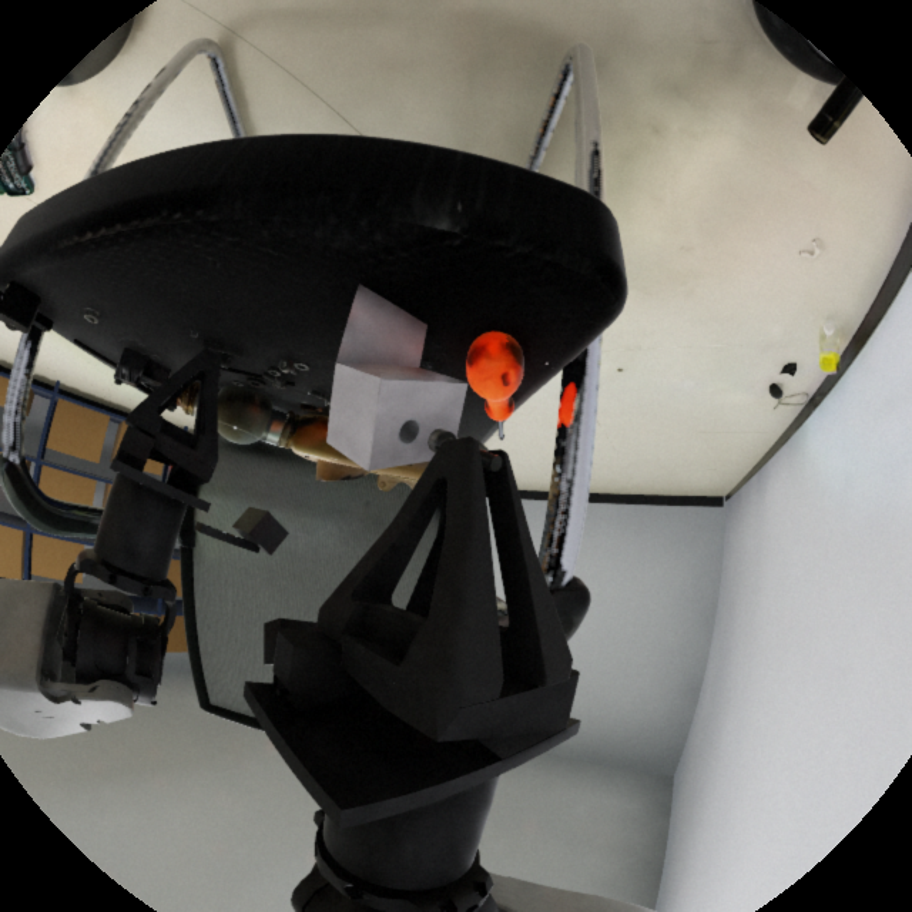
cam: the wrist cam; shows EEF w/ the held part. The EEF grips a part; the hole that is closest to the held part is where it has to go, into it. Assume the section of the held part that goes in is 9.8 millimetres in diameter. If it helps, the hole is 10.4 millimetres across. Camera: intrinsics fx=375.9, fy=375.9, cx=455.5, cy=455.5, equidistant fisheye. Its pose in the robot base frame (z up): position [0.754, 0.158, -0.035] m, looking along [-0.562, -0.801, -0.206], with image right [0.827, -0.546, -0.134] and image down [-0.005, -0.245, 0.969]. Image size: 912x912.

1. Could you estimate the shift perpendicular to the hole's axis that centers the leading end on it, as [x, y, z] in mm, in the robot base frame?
[-0.7, 3.7, 1.7]
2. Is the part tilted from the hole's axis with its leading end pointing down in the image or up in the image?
down
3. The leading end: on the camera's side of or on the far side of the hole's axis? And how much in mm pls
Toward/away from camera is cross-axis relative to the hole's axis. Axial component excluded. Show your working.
Leading end at [437, 440], hole at [409, 431]
Gap along the axis ≈ 12.0 mm
Pushed straight in, it lands at [416, 430]
Its miss has a component of 6.3 px away from the camera
Scale that way ≈ 1.72 px/mm
Offset = 6.3 / 1.72 = 3.7 mm
=> far side, 3.7 mm
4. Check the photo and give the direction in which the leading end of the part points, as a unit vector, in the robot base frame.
[-0.93, -0.18, -0.32]
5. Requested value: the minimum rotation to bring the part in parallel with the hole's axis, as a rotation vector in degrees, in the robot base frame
[4, -3, -10]
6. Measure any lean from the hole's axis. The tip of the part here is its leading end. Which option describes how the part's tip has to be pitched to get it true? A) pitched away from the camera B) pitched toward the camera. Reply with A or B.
B
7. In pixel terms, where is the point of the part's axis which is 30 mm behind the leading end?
[490, 461]
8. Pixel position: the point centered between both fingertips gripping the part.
[475, 444]
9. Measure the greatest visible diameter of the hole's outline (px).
25 px
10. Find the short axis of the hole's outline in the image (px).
18 px
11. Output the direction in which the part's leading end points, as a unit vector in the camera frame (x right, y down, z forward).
[-0.62, -0.26, 0.74]
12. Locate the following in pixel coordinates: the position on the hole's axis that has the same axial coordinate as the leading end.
[429, 441]
